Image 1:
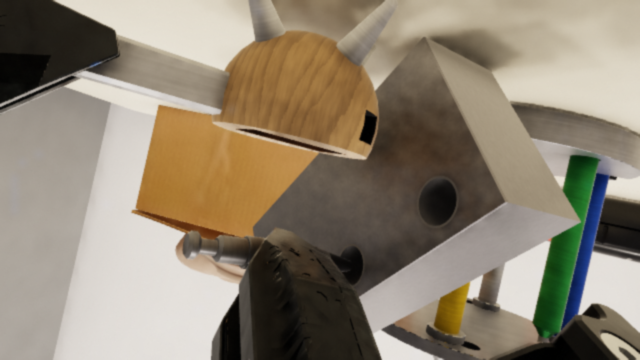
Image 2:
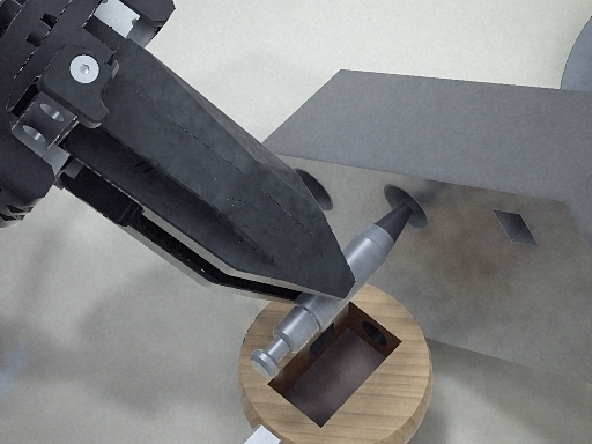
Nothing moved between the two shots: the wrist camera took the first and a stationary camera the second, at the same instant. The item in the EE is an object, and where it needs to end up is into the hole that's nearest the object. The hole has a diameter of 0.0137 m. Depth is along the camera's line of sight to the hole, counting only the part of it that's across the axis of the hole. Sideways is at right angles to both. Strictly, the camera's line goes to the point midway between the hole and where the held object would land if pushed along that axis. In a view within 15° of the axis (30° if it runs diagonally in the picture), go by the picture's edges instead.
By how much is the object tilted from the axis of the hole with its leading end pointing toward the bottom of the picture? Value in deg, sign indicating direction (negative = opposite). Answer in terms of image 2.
-2
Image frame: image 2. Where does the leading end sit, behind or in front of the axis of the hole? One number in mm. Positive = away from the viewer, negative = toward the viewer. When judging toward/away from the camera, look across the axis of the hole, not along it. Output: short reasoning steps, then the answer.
Image 2: leading end at (407, 208), hole at (406, 207)
Image 1: leading end at (349, 265), hole at (350, 265)
Let g be the gap along the axis, d the offset away from image 2's camera, and s the offset downward in image 2
s ≈ 0.4 mm
In image 2 it looks 0.1 mm out along the axis: 0.92 g + 0.4 d = 0.1
In image 1 it looks 0.1 mm across the axis (down is positive): -0.85 d - 0.52 s = 0.1
Solving: g = 0.3 mm, d = -0.4 mm
=> -0.4
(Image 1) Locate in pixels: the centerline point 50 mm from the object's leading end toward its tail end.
(209, 247)
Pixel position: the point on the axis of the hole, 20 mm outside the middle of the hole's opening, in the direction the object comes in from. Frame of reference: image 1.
(301, 260)
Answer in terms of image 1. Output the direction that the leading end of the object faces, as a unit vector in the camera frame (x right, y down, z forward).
[0.84, 0.21, 0.50]
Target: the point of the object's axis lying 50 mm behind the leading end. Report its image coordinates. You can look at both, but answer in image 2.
(277, 348)
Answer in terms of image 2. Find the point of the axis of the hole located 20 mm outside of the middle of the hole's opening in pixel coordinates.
(353, 259)
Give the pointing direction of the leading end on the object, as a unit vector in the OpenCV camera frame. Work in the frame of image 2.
[0.64, -0.68, 0.35]
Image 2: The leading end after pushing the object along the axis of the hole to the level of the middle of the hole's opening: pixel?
(407, 207)
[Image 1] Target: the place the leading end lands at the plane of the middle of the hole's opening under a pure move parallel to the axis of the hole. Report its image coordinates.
(349, 265)
